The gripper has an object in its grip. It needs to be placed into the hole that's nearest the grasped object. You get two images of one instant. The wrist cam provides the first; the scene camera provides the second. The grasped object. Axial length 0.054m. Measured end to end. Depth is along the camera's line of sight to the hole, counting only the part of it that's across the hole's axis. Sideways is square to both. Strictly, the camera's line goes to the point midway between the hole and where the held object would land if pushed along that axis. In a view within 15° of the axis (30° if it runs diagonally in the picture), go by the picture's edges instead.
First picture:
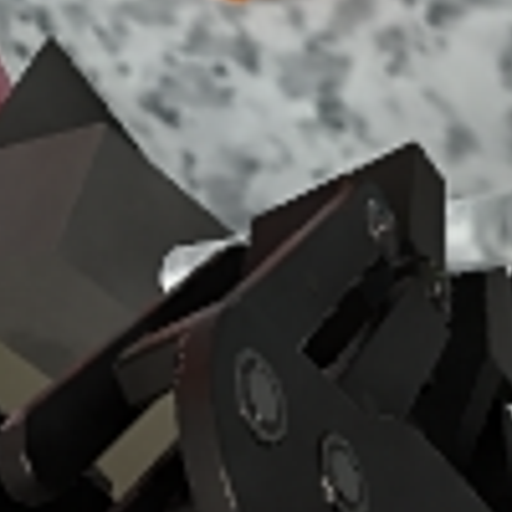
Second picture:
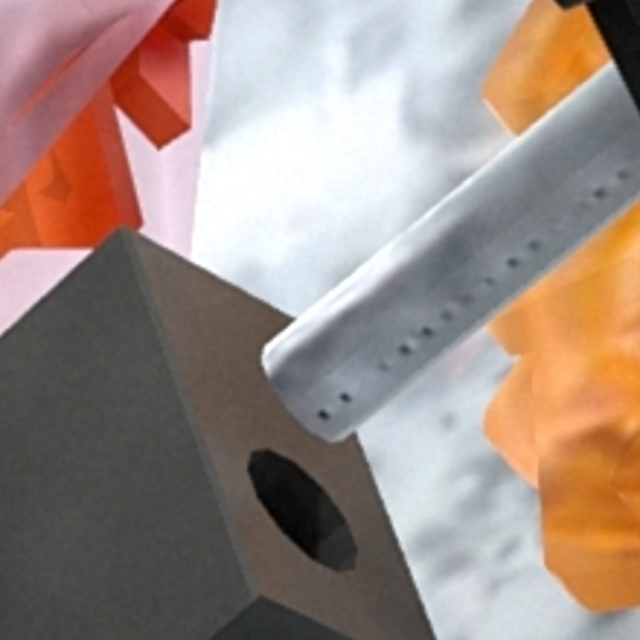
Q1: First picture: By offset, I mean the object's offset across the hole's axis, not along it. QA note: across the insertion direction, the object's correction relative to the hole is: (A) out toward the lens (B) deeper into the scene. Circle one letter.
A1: B

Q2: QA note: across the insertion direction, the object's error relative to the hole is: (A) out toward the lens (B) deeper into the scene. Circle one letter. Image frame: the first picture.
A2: A

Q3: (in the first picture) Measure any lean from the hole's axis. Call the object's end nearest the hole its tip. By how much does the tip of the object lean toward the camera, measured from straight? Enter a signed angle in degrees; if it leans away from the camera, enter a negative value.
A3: 1.8°
